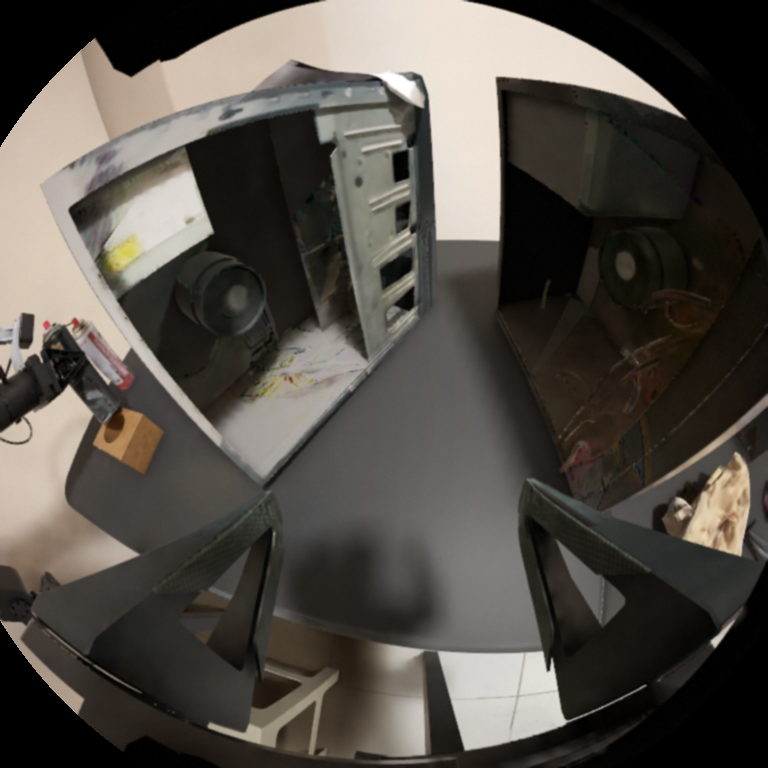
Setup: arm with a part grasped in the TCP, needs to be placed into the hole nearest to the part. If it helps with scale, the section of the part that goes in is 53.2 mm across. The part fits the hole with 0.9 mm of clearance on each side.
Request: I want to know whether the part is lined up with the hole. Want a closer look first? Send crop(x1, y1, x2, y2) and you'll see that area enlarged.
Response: crop(0, 280, 180, 460)
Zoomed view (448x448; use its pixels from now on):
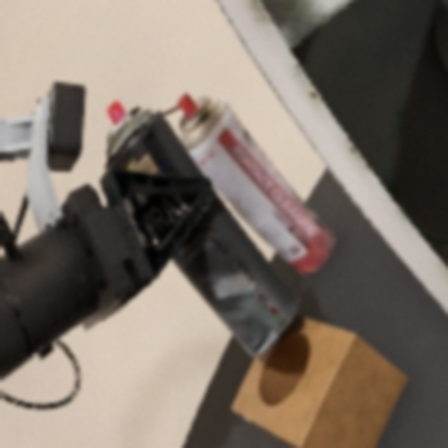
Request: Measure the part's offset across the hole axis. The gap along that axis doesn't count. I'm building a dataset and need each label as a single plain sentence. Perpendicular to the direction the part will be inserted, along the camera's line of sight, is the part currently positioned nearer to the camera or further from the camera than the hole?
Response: It is positioned further from the camera.
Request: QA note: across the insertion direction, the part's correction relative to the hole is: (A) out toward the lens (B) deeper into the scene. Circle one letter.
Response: A
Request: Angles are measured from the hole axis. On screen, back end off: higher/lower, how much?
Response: Higher, 9°
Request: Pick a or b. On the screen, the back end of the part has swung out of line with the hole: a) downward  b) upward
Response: b
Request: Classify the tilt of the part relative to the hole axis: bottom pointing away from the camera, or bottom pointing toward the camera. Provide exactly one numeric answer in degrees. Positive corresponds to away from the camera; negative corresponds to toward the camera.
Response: -16
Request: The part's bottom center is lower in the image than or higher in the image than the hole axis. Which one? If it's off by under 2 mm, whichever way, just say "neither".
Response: higher
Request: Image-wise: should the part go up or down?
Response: Down
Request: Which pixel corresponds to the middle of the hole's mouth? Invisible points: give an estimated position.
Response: [283, 368]
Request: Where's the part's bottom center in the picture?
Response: [276, 328]
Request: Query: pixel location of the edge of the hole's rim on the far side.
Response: [268, 355]
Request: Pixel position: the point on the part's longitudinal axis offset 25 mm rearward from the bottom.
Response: [252, 301]
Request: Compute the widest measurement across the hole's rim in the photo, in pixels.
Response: 81
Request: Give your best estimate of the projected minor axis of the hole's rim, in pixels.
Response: 40
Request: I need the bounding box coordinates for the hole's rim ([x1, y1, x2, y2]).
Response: [259, 332, 310, 406]
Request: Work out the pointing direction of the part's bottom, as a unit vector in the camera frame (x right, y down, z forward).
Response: [0.31, 0.73, 0.61]
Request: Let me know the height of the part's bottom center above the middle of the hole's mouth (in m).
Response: 0.0102
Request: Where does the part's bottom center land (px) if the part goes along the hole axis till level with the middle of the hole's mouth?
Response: [286, 336]
